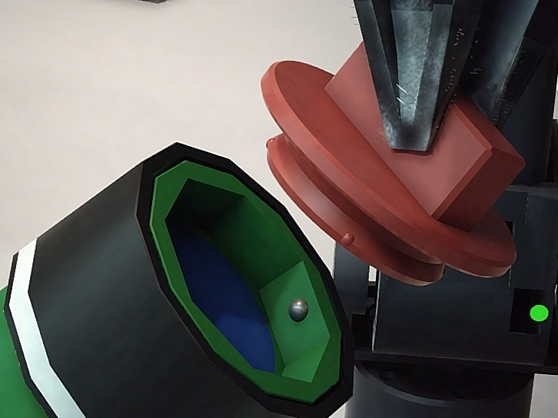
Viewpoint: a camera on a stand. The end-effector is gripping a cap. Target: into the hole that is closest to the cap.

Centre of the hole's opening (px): (249, 280)
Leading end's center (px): (349, 215)
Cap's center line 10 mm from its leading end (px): (382, 175)
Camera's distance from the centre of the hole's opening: 56.5 cm
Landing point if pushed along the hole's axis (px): (251, 283)
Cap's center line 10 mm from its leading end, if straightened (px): (389, 187)
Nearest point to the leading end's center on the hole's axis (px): (348, 212)
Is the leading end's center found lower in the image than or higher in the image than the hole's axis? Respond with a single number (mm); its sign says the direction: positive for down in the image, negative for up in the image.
+0.7
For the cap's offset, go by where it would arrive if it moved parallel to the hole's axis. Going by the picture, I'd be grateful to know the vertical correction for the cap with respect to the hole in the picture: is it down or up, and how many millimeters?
Up, 0.7 mm
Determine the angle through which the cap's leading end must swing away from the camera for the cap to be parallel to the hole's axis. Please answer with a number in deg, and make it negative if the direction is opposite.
+10
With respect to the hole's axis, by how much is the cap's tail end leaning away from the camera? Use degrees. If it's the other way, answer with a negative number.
+10
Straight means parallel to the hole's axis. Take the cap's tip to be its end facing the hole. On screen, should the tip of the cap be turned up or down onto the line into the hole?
up
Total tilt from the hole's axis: 18°
